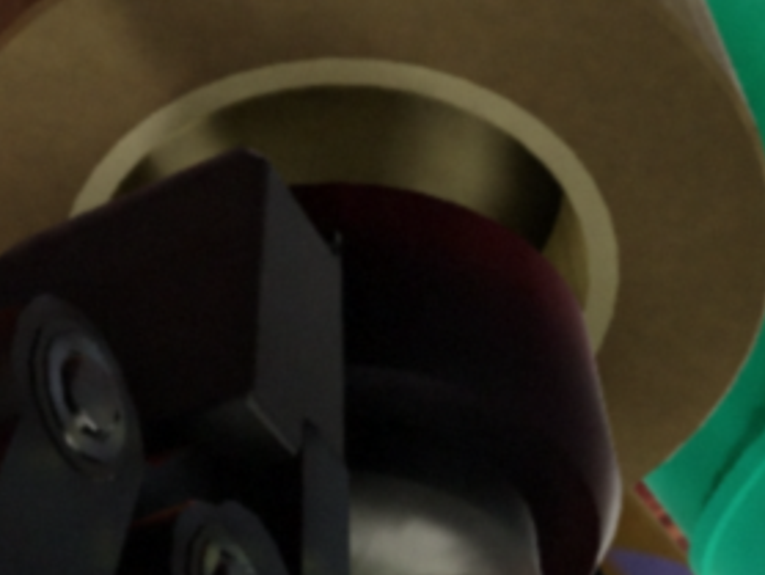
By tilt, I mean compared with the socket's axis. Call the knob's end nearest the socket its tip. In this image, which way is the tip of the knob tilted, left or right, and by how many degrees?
Right, 3.8 degrees
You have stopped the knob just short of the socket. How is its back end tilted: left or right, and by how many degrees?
Left, 3.8°
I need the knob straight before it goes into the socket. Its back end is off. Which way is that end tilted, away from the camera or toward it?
Away from the camera.
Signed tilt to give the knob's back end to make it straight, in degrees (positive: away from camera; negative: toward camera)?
-5.0°
